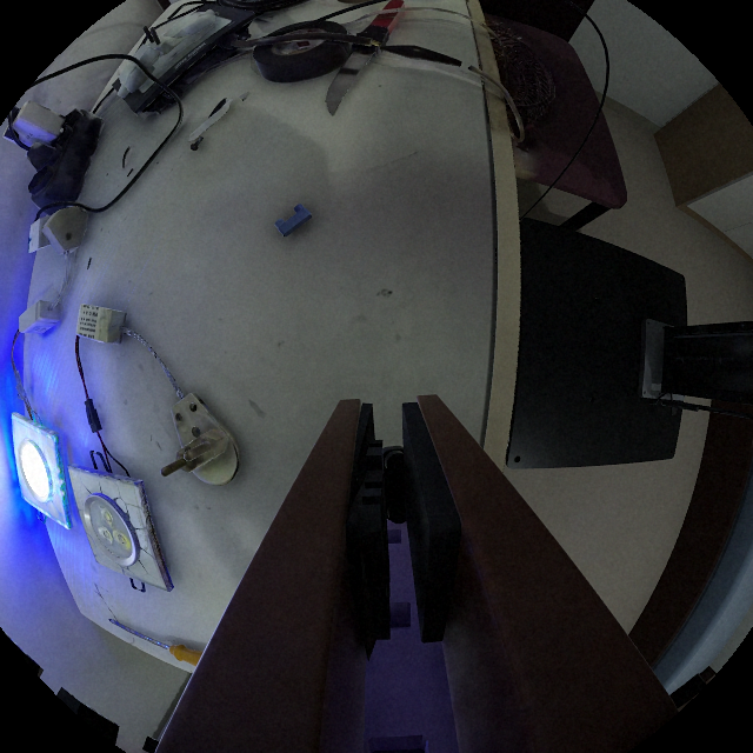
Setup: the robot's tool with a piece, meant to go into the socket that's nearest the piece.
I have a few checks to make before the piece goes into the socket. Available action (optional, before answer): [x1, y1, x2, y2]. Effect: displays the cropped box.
[200, 340, 540, 680]
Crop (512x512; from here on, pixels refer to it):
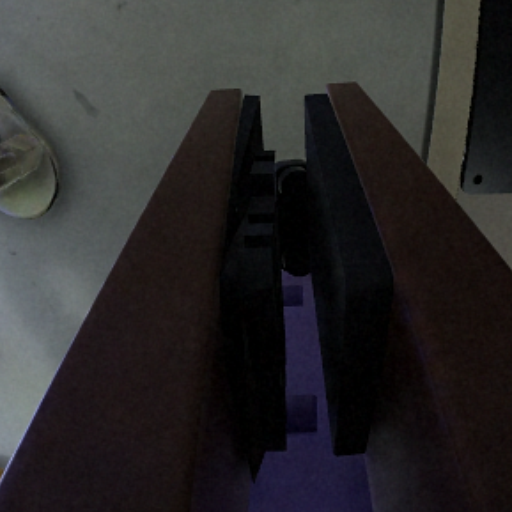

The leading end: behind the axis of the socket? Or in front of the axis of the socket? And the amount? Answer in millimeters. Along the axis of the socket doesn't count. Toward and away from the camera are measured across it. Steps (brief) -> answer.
Leading end at [297, 270], socket at [288, 413]
Gap along the axis ≈ 34.1 mm
Pushed straight in, it lands at [301, 420]
Its miss has a component of 6.8 px toward the viewer
Scale that way ≈ 3.62 px/mm
Offset = 6.8 / 3.62 = 1.9 mm
=> 1.9 mm in front

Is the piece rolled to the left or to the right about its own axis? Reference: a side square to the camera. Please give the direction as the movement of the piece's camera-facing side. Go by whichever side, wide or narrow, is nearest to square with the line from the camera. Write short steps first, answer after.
Across its leading end, its midline runs from [279, 272] to [315, 267]
Square to the camera, that would run from [278, 270] to [315, 269]
So it's rolled about 13° to the right
=> right

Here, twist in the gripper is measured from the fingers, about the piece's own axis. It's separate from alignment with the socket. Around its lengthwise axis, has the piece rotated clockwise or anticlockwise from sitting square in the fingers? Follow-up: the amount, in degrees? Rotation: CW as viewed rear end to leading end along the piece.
11° anticlockwise

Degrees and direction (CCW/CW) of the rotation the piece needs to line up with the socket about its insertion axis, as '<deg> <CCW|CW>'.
11 CW

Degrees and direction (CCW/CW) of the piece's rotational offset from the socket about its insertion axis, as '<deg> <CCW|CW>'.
11 CCW
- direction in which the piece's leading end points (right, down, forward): [0.05, 1.00, 0.06]
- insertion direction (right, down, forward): [0.05, 1.00, 0.05]
